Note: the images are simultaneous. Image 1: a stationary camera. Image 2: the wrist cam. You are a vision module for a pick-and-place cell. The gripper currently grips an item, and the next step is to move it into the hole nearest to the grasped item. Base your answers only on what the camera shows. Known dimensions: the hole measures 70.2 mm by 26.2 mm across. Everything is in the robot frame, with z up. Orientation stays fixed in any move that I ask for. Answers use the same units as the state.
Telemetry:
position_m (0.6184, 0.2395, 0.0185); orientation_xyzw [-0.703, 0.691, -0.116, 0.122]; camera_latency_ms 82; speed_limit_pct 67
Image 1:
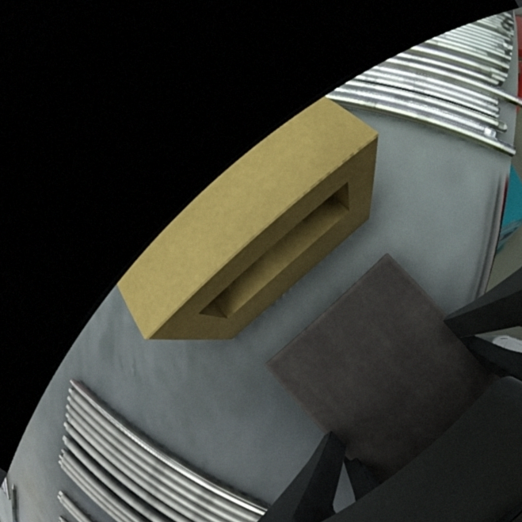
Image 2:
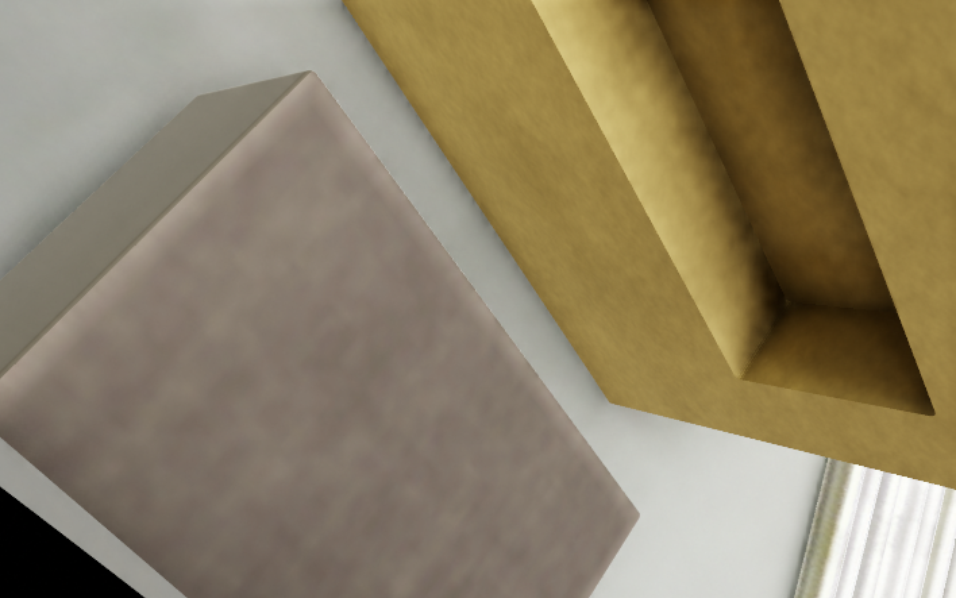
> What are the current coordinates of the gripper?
(0.6184, 0.2395, 0.0185)
